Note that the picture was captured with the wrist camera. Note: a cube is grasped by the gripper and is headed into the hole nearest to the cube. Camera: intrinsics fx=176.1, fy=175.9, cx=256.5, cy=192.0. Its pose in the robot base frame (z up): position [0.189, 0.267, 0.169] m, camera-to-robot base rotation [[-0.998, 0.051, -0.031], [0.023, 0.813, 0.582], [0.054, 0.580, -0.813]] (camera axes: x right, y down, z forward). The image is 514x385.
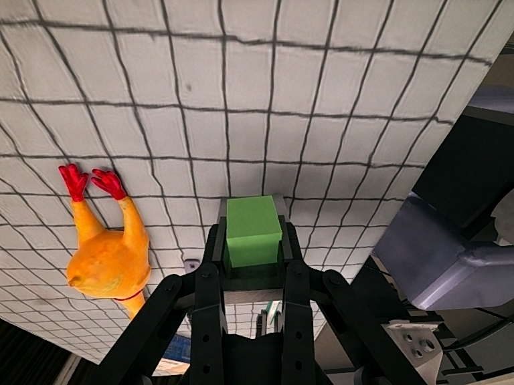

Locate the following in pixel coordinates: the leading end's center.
(253, 243)
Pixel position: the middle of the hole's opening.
(252, 253)
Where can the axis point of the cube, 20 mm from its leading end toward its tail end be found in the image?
(252, 228)
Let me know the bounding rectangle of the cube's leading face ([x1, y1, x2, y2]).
[231, 224, 278, 268]
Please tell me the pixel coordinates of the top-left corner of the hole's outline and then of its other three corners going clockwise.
(230, 235), (272, 233), (280, 275), (227, 279)
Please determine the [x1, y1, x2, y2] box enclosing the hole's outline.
[227, 233, 280, 279]
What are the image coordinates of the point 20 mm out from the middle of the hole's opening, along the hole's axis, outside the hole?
(251, 237)
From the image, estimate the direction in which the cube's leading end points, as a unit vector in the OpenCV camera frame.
[0.01, 0.77, 0.64]
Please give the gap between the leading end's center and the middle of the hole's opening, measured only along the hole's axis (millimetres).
7 mm
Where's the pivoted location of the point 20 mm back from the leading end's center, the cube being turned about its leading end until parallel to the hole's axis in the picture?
(252, 226)
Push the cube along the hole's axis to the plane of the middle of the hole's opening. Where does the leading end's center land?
(253, 249)
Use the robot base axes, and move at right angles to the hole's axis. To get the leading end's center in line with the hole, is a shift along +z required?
Yes
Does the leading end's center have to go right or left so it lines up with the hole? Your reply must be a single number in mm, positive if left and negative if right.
1
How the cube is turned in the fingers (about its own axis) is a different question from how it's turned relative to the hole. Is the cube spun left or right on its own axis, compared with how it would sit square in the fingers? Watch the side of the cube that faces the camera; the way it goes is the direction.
Right
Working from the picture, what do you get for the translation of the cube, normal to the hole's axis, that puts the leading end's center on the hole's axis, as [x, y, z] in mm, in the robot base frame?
[0.7, 0.0, 4.5]
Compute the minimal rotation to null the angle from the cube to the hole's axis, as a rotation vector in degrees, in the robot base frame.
[4, 0, 1]
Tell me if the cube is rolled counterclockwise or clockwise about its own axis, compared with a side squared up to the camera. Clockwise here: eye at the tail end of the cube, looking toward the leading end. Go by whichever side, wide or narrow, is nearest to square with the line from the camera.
Counterclockwise
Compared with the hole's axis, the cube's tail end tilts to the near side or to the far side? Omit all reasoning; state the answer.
Near side
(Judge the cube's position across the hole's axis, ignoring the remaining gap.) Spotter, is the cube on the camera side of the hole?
No
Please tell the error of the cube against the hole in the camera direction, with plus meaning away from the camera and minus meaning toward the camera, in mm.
+4 mm
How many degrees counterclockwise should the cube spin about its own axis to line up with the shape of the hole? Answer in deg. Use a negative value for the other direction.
-3
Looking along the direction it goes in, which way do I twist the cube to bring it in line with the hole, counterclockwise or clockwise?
Twist it 3° clockwise.
